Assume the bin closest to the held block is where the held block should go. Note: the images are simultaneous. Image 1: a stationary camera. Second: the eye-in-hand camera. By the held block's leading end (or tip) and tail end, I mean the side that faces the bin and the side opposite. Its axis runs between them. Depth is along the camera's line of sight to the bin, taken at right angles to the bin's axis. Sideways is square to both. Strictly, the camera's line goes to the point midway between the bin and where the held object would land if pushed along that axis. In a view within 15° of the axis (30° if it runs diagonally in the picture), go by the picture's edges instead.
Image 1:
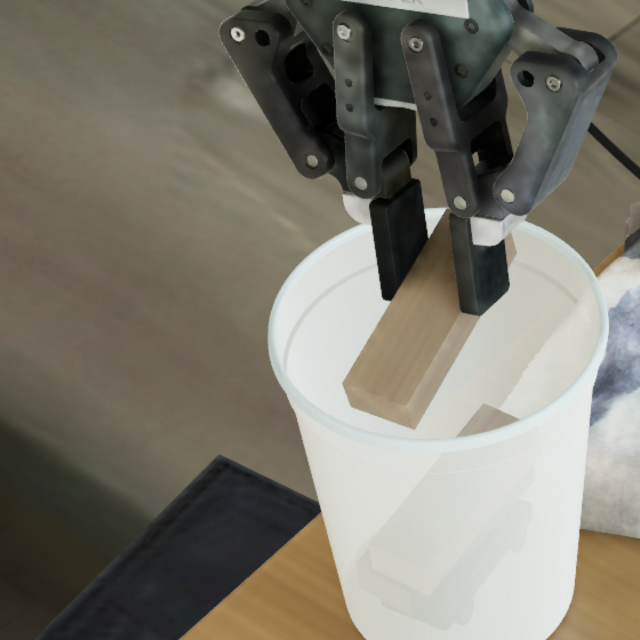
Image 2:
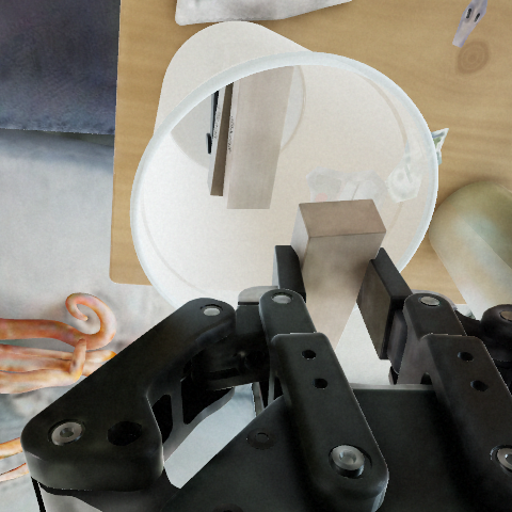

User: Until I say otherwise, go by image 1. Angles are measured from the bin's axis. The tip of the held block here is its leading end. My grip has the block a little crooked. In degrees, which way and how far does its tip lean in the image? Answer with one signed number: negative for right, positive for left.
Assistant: -7.5°
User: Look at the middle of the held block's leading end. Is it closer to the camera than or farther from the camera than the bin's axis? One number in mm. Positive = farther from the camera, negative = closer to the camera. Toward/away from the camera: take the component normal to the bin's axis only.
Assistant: -17
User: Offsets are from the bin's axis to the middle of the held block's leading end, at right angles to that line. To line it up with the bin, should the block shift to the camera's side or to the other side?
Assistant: the other side
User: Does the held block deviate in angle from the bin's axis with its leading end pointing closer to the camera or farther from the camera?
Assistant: farther
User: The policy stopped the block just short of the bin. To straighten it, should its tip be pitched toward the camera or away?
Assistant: Its tip should be pitched toward the camera.
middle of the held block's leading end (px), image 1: (435,329)
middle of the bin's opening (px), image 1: (437,321)
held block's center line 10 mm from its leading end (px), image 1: (429,312)
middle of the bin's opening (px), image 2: (289,225)
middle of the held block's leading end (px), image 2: (314,275)
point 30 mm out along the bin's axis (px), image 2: (310,273)
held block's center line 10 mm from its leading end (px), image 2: (320,296)
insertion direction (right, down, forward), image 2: [-0.17, -0.65, 0.74]
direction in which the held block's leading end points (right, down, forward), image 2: [-0.16, -0.81, 0.56]
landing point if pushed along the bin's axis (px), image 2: (305,256)
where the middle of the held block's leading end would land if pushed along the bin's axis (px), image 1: (437,356)
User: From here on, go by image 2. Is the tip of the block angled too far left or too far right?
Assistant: Too far right
